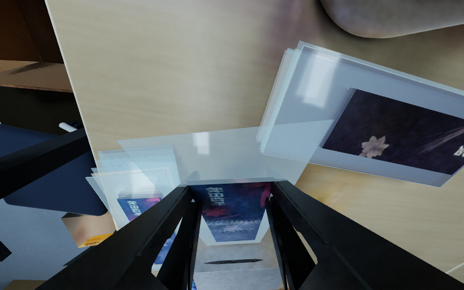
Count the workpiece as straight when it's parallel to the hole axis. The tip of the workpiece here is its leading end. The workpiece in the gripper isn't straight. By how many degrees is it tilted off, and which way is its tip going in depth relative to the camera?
18°, tip away from the camera
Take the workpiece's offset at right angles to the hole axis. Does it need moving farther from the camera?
No.
